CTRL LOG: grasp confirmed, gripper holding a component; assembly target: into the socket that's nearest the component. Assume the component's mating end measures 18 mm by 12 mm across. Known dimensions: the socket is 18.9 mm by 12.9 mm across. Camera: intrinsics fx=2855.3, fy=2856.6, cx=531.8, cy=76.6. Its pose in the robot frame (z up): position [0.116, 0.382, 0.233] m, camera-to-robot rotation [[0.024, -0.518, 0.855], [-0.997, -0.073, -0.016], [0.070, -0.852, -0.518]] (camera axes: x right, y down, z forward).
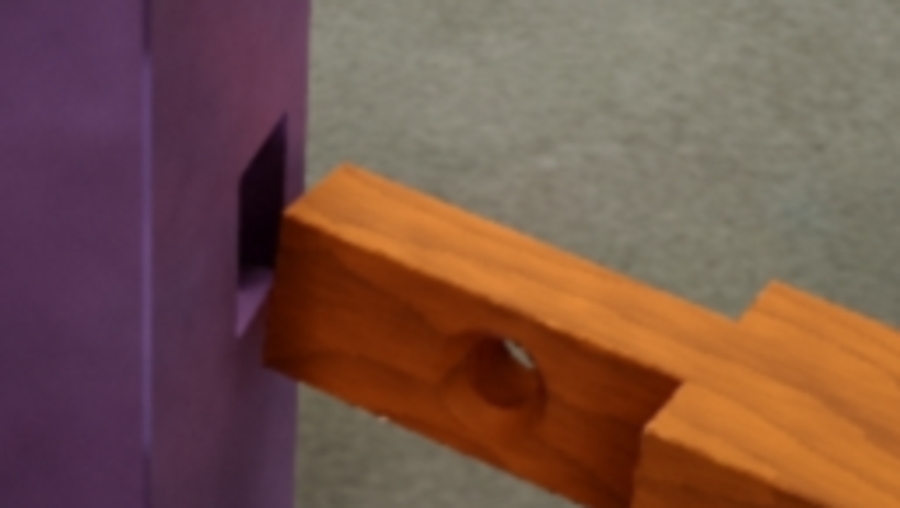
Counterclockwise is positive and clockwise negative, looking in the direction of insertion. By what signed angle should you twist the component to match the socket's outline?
+4°

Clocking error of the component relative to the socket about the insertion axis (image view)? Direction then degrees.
CW 4 deg

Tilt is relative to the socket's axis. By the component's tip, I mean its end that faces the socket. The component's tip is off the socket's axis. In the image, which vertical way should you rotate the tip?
Down

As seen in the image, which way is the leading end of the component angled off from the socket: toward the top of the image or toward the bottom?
top

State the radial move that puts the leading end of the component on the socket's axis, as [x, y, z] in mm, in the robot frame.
[-2.5, 0.6, 5.3]

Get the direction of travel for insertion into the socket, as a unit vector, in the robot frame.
[0.25, 0.97, 0.00]

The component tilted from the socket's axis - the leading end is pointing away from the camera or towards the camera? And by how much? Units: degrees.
7° away

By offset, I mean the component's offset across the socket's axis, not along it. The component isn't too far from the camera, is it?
Yes, it is.

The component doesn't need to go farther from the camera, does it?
No, it doesn't.
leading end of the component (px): (302, 263)
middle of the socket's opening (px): (261, 225)
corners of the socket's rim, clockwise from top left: (287, 108), (282, 269), (236, 342), (239, 177)
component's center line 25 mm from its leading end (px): (528, 359)
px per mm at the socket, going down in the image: 10.5
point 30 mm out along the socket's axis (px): (563, 291)
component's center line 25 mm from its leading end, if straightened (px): (549, 318)
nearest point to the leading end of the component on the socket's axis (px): (294, 232)
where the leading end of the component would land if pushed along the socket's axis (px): (269, 255)
